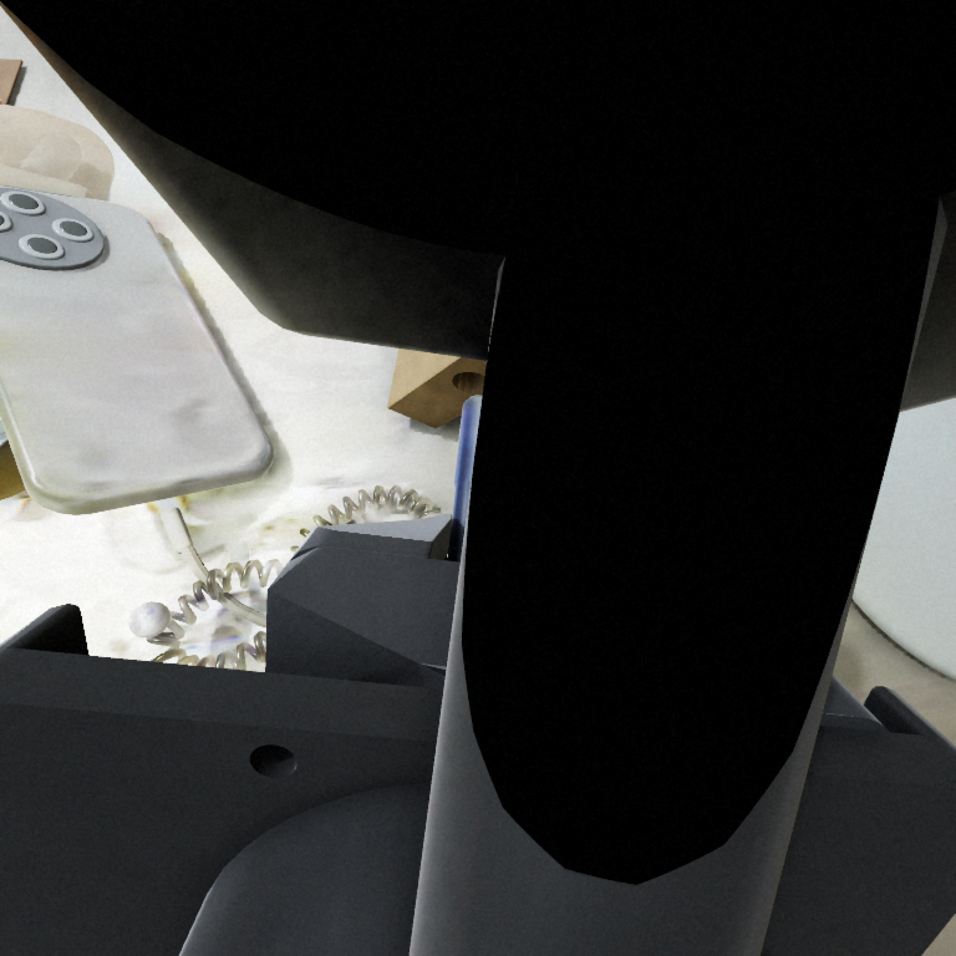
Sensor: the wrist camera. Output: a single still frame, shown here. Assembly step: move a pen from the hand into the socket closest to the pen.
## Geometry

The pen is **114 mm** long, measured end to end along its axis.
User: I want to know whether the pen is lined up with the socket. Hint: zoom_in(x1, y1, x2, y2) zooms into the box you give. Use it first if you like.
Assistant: zoom_in(420, 330, 550, 460)
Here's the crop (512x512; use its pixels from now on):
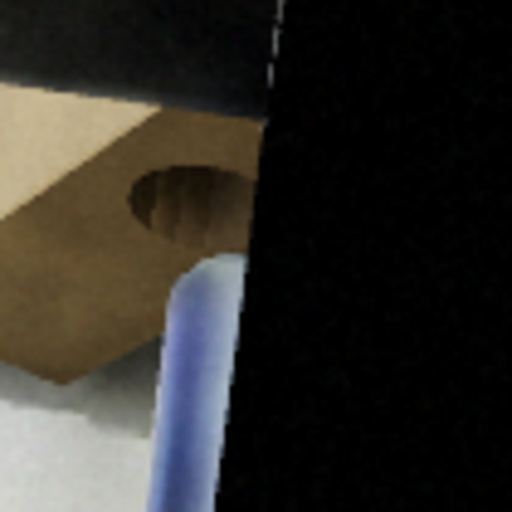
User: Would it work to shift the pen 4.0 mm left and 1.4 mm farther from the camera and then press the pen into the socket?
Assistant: Not yet. Swing the pen's tail end 6.8° farther from the camera, pivoting on its leading end. Then make that move, and push it straight in.
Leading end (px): (240,286)
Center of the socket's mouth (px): (207,210)
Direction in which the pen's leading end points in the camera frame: [0.08, -0.89, 0.45]
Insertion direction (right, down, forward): [0.11, -0.93, 0.34]
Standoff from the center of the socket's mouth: 8.5 mm
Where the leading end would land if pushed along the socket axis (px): (250,208)
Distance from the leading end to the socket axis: 4.2 mm
